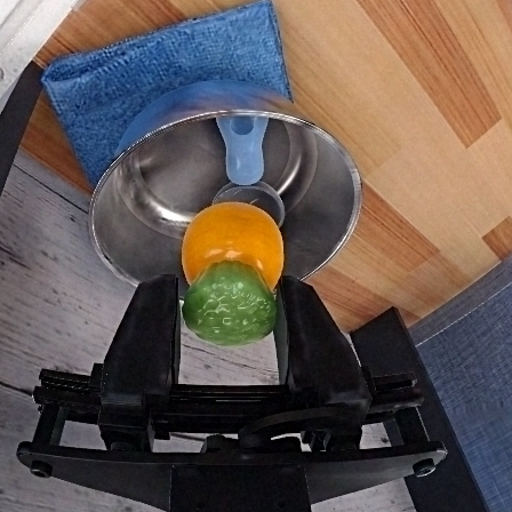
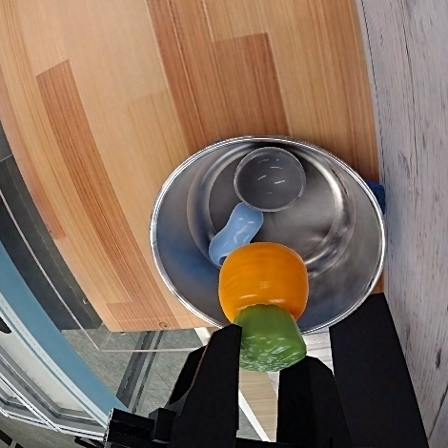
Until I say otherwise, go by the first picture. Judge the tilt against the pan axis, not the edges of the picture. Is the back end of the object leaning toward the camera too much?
Yes

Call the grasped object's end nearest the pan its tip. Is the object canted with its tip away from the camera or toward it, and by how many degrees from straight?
Tip away from the camera, 11°

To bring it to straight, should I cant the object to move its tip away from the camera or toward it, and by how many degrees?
Tip toward the camera, 11°

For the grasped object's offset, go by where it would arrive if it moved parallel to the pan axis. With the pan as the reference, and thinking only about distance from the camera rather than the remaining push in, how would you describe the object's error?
Closer to the camera than the target

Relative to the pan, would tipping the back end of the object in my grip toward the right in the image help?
Yes
